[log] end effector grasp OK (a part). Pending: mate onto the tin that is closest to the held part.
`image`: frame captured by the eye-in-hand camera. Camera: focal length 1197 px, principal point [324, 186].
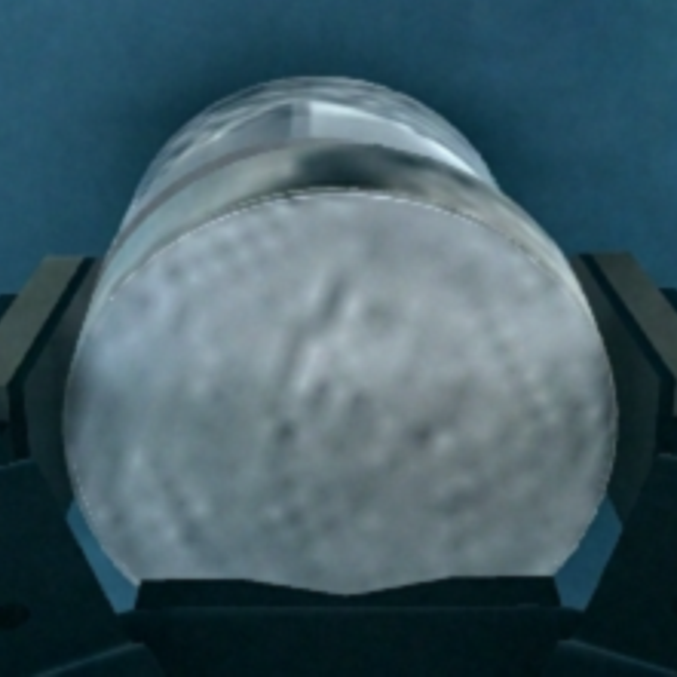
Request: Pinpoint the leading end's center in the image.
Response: [338, 388]

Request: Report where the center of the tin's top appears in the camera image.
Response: [318, 366]

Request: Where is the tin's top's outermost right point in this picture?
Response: [557, 360]

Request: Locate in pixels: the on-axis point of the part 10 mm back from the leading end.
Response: [339, 435]

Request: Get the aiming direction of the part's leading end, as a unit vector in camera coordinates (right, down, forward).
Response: [0.00, -0.35, 0.94]

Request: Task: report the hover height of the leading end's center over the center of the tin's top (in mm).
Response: 5.8 mm

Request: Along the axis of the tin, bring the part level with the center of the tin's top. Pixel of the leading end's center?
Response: [337, 367]

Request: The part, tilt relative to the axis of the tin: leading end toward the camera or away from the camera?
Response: toward

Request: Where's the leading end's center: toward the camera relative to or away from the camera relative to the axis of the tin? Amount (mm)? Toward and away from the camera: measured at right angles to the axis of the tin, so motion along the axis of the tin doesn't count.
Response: away, 0.2 mm

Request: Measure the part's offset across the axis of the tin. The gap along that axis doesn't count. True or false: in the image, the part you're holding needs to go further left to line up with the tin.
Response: True

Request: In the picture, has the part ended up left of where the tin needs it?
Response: No
